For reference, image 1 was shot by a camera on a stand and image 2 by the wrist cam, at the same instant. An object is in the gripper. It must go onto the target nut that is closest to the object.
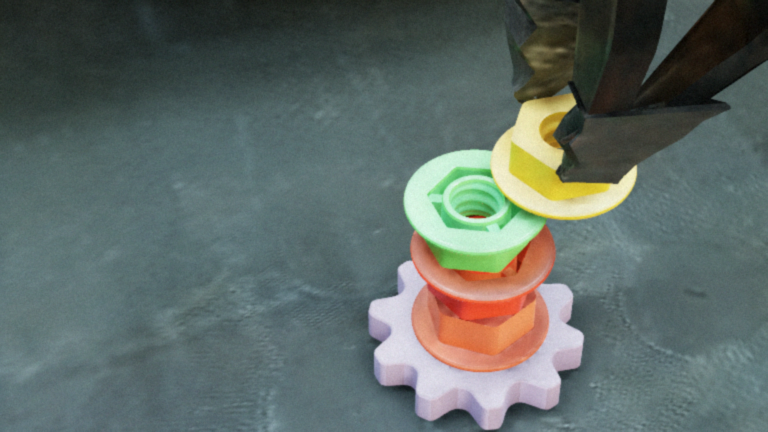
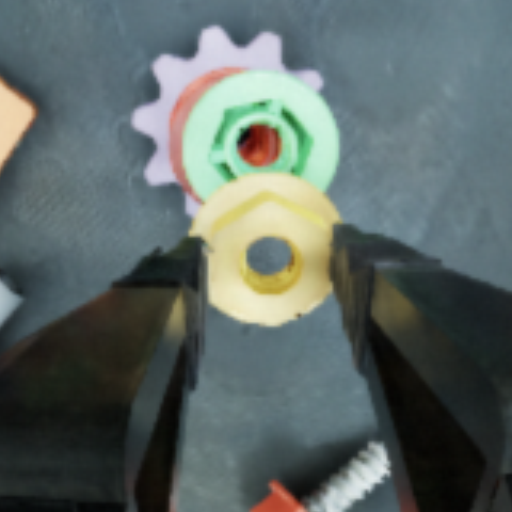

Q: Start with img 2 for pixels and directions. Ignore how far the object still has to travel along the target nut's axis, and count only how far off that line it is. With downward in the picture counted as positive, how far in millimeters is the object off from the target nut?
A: +21 mm
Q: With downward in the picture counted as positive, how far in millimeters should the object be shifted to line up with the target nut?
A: -21 mm
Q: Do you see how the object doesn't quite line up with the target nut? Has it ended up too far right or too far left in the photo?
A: It's ended up too far right.
